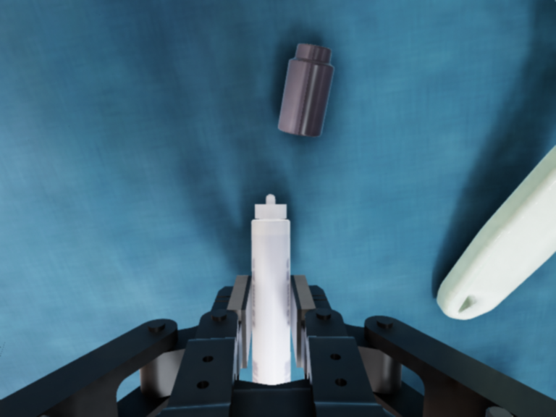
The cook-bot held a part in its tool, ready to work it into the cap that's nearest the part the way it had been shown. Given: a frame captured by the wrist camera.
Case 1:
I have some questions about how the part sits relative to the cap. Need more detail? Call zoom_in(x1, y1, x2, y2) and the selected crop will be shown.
zoom_in(170, 40, 390, 260)
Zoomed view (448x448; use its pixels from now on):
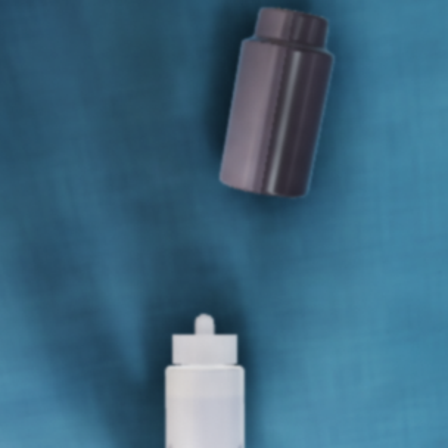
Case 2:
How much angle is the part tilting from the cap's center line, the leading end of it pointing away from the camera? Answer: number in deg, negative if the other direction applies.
21
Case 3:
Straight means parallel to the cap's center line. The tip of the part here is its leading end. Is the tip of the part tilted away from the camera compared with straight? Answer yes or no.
yes
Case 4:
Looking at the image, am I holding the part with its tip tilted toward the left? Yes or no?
Yes
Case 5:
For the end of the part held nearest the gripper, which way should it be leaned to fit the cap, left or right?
left
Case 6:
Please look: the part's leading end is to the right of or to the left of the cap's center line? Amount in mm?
7.5 mm left
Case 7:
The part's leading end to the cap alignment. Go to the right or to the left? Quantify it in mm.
7.5 mm right
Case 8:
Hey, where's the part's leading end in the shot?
(204, 314)
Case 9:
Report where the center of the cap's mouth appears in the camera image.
(263, 187)
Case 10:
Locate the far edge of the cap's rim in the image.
(263, 181)
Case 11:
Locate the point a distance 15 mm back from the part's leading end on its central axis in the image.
(204, 383)
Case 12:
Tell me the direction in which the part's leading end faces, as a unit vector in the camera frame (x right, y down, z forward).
[0.00, -1.00, -0.02]
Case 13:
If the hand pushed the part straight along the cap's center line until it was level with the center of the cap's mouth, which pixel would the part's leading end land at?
(226, 181)
